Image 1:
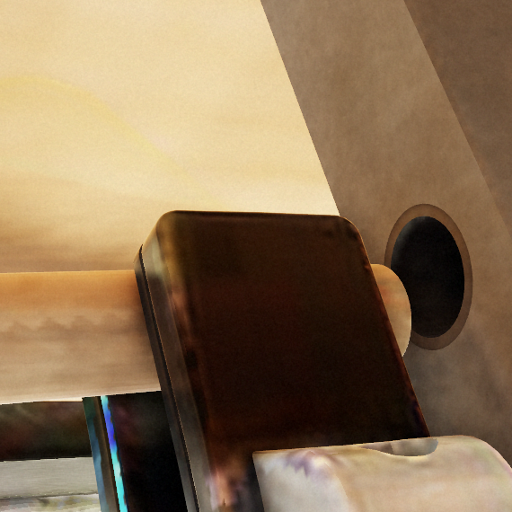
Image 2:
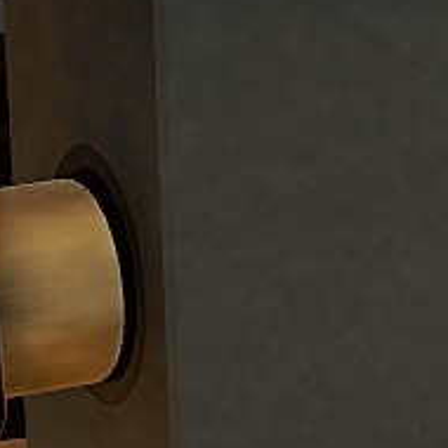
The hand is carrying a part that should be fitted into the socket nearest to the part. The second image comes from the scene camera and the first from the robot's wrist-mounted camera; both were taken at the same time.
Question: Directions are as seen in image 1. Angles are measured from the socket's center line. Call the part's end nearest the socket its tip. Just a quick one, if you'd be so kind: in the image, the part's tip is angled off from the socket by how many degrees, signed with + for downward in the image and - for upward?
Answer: +2°
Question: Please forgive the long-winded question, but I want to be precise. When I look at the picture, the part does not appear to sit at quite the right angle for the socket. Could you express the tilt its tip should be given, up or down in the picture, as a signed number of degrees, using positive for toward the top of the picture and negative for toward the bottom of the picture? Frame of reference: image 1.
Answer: +2°
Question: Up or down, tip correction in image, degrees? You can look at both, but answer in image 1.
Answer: Up 2°
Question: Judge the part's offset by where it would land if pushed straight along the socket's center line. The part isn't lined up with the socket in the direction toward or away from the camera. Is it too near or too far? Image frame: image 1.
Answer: Too far
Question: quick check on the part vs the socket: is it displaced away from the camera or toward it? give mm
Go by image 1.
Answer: away from the camera, 4.9 mm
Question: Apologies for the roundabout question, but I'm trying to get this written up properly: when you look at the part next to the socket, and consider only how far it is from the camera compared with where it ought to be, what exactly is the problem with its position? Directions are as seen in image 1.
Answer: It's too far from the camera
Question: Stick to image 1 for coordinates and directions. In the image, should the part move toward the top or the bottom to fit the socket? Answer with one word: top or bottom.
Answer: top
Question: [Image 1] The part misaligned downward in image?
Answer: Yes
